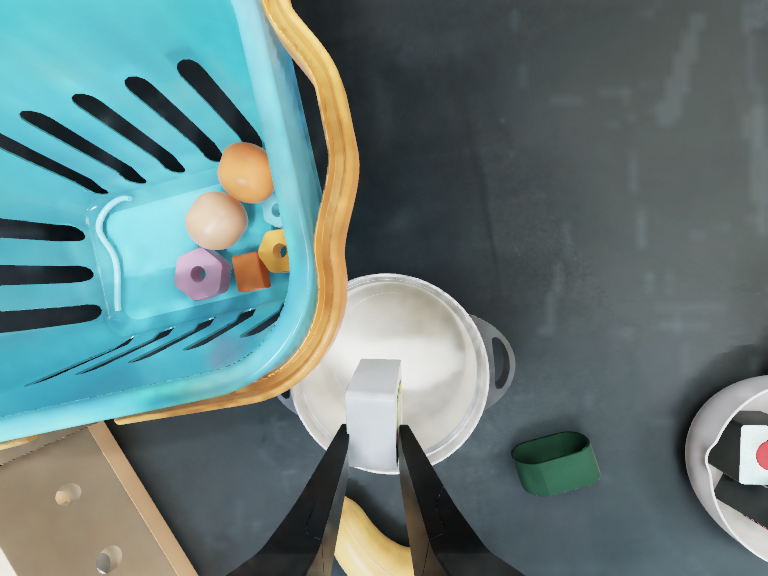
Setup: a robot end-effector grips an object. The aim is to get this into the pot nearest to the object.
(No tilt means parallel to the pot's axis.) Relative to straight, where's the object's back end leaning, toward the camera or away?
It's leaning away from the camera.

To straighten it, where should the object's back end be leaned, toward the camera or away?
It should be leaned toward the camera.

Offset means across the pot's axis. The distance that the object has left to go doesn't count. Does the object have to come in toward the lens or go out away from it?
in

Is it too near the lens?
No

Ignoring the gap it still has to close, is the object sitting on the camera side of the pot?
No

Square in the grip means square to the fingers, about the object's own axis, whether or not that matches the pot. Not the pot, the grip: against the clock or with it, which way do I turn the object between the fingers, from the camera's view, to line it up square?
with
